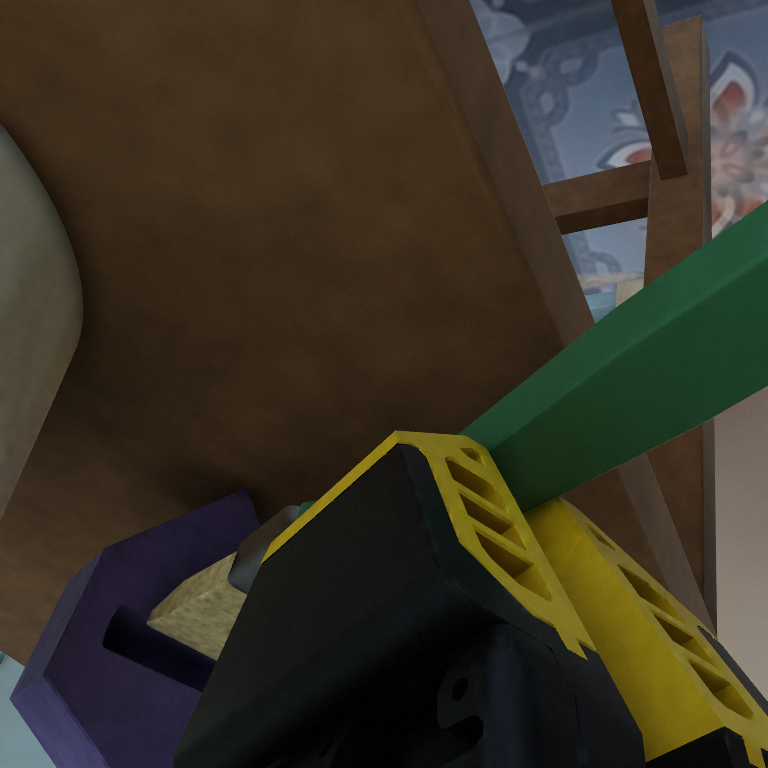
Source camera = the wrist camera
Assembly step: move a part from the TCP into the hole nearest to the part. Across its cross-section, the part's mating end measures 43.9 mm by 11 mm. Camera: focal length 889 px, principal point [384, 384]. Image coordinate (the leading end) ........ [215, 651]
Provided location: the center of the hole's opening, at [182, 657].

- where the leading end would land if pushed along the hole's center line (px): [211, 653]
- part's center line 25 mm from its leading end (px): [256, 624]
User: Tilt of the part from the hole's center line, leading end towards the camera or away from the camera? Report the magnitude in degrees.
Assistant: 3 degrees towards
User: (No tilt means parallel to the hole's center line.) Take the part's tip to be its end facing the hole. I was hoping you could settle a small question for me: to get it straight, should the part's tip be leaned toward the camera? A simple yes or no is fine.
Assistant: No
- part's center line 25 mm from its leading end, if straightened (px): [255, 630]
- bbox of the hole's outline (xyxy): [99, 602, 258, 711]
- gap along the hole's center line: 3 mm
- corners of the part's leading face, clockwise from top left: [151, 608], [282, 675], [276, 692], [144, 625]
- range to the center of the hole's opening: 26.9 cm
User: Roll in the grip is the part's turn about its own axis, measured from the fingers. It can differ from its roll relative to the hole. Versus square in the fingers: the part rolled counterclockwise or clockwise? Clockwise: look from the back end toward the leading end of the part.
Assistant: clockwise
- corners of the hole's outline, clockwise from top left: [118, 602], [258, 668], [244, 711], [99, 645]
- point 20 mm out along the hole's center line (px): [211, 641]
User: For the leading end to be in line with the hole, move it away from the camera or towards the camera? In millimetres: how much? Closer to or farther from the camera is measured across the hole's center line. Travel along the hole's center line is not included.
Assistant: 8 mm towards
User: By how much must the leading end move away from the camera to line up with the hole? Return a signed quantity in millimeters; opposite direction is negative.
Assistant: -8
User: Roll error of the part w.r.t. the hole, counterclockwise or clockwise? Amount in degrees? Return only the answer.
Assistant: 2 degrees clockwise
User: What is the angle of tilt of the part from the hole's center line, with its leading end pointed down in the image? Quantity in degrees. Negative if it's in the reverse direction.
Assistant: +3
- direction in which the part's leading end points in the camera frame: [-0.57, 0.48, 0.67]
